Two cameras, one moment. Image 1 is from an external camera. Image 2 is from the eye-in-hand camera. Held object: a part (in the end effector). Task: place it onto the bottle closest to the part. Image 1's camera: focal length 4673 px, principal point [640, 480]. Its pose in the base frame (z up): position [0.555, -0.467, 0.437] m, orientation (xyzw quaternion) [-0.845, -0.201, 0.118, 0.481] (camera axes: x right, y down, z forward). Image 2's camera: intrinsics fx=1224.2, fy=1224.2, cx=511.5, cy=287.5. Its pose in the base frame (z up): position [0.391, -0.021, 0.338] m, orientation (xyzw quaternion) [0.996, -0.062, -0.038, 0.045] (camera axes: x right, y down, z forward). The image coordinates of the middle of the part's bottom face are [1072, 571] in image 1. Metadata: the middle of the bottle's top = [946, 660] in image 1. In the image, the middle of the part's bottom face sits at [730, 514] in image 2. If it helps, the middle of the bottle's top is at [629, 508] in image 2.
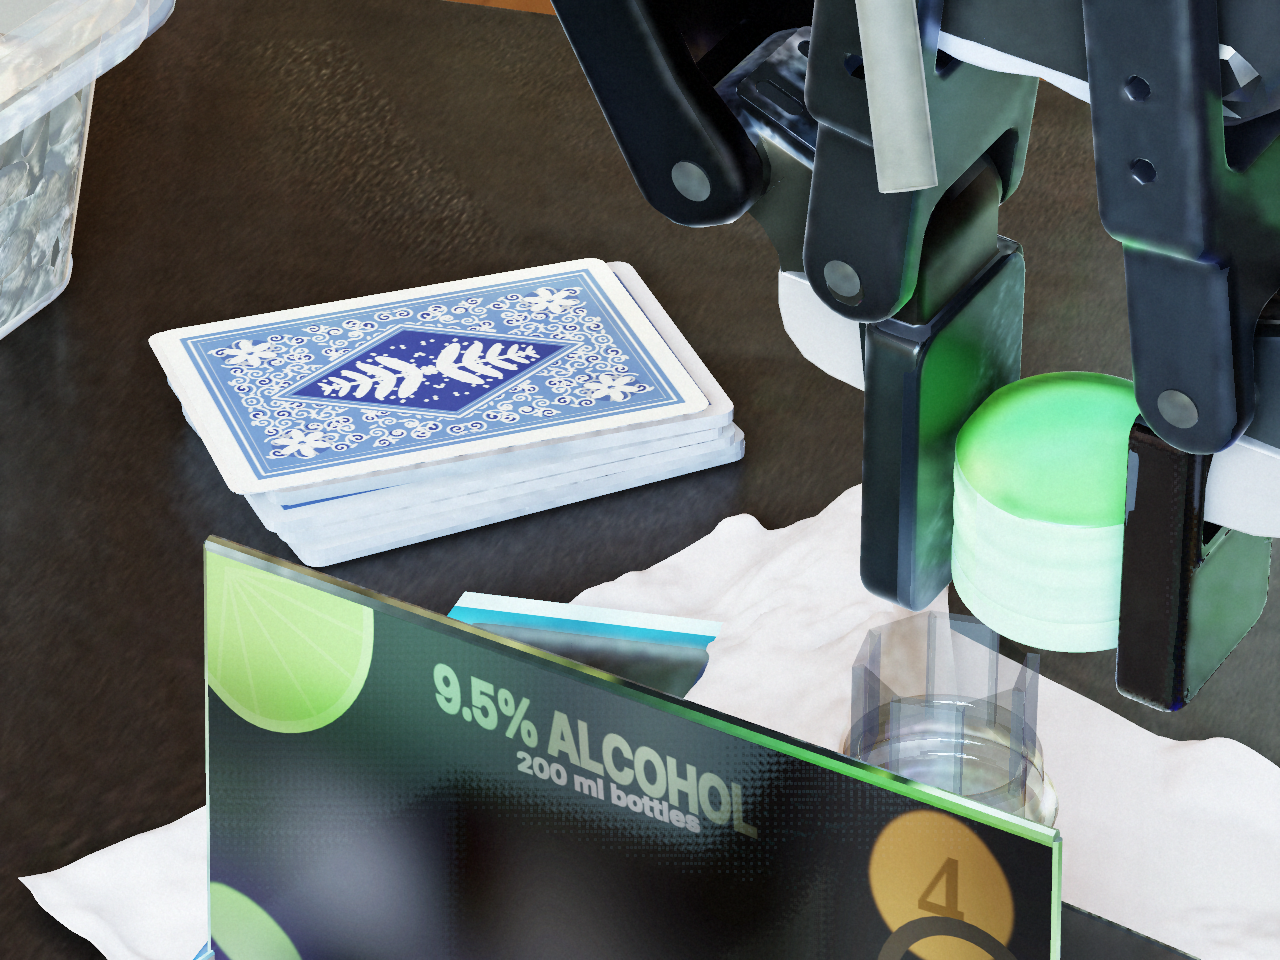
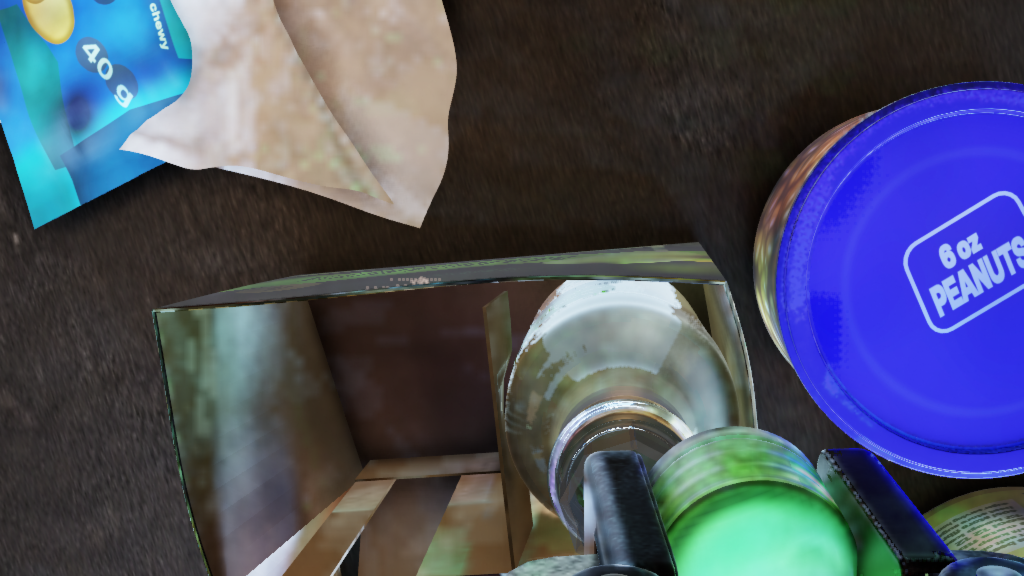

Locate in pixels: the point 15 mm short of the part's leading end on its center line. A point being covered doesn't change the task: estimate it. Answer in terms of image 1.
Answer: [1076, 465]

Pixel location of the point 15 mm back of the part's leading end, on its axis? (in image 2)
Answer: [752, 567]

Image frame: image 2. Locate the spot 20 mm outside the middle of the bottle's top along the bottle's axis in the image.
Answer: [633, 550]

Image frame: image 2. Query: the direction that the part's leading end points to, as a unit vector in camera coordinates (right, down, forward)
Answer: [-0.01, -0.26, 0.97]

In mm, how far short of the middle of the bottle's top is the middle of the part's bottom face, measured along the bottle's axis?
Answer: 14.1 mm

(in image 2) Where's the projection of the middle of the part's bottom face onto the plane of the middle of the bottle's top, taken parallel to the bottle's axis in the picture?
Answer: [719, 487]

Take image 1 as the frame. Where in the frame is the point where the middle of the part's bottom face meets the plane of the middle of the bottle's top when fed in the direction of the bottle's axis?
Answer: [1067, 682]

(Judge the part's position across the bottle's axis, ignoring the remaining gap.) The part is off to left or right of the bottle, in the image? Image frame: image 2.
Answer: Right

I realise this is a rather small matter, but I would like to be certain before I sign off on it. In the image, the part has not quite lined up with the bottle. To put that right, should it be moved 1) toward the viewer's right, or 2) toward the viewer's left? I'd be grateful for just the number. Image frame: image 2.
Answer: 2

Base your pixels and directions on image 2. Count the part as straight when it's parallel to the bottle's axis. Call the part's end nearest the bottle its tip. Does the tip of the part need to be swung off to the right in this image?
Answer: Yes.

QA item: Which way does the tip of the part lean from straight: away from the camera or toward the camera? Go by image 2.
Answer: The tip leans 10.2° toward the camera.

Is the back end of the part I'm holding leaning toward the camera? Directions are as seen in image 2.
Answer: No.

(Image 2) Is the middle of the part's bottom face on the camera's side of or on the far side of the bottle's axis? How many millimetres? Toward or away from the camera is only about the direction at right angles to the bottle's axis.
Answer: camera's side, 0.3 mm
